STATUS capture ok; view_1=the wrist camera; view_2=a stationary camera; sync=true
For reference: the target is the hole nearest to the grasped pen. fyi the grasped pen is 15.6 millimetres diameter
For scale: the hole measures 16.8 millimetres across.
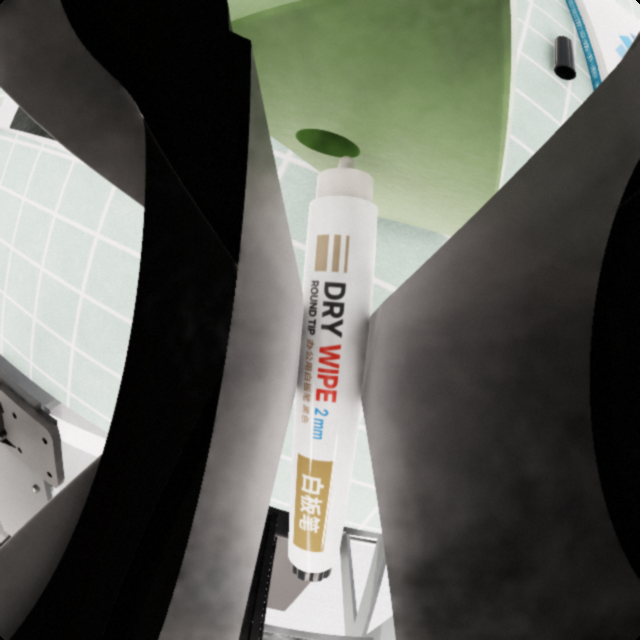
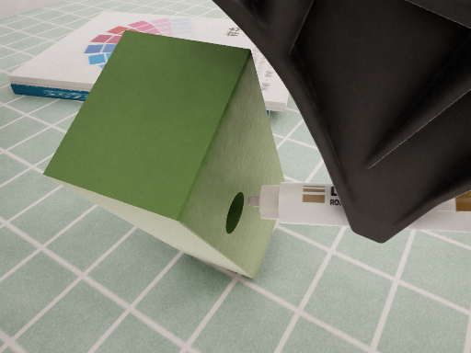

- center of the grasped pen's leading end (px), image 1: (347, 156)
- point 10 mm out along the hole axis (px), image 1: (316, 179)
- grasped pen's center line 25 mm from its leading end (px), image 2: (313, 203)

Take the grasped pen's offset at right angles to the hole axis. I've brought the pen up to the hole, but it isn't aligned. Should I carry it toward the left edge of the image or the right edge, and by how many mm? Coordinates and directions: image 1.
The left edge, 5.4 mm

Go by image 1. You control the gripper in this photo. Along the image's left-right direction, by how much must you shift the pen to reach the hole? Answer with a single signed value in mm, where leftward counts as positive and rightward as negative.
+5.4 mm
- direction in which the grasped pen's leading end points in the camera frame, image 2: [-0.97, -0.02, 0.26]

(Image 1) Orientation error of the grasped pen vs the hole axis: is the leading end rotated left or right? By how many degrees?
12° left

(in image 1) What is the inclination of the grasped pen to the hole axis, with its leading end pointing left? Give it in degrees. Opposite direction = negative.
+12
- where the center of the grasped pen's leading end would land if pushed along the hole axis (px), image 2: (241, 199)
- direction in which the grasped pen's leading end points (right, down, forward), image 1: [0.08, -1.00, -0.06]

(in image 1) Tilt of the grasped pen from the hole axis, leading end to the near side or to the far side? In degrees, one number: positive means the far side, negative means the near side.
+9

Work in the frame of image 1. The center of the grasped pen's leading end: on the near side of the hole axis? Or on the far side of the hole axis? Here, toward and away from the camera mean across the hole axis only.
near side

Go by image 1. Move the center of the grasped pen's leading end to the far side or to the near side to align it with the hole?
far side
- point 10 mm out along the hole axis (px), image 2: (259, 220)
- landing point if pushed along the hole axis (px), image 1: (350, 147)
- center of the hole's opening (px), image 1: (327, 144)
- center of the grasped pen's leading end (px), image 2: (247, 201)
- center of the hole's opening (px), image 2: (235, 212)
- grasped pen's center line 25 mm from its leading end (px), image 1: (340, 256)
